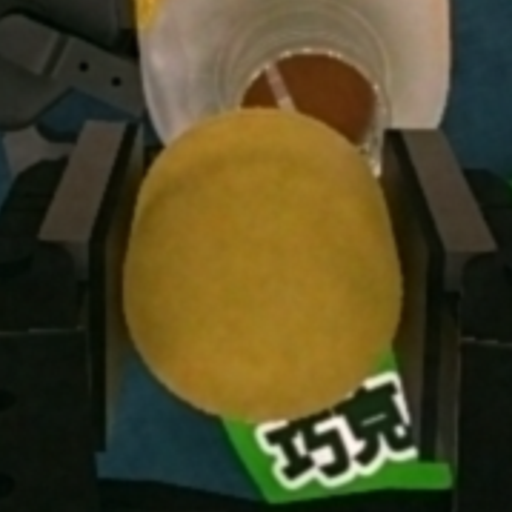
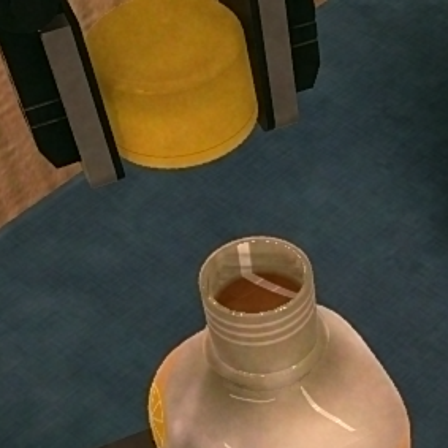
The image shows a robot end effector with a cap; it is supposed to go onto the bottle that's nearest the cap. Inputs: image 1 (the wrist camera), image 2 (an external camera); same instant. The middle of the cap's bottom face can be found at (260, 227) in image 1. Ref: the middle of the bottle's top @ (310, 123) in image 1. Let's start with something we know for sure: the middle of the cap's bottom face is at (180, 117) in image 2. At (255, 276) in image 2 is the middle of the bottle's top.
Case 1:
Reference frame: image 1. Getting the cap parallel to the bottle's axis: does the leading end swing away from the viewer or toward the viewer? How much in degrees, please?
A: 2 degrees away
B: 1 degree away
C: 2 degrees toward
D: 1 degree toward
C

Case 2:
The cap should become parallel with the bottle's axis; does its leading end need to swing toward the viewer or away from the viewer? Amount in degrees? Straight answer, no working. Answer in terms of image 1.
toward, 2 degrees

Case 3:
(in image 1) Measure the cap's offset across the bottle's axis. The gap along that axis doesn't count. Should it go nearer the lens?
No

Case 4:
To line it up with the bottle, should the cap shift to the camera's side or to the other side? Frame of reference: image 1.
the other side

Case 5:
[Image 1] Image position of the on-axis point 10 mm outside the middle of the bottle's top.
(315, 146)

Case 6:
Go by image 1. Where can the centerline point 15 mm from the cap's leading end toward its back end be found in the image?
(261, 284)

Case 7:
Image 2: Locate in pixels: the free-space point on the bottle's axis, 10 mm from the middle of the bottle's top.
(250, 244)

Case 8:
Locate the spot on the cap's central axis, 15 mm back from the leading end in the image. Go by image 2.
(165, 53)

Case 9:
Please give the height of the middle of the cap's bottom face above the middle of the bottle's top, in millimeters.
45.6 mm

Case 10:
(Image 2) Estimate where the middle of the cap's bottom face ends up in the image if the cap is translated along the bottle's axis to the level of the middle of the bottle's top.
(211, 278)

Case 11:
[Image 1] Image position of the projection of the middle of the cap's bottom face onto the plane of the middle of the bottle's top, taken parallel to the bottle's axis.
(251, 100)
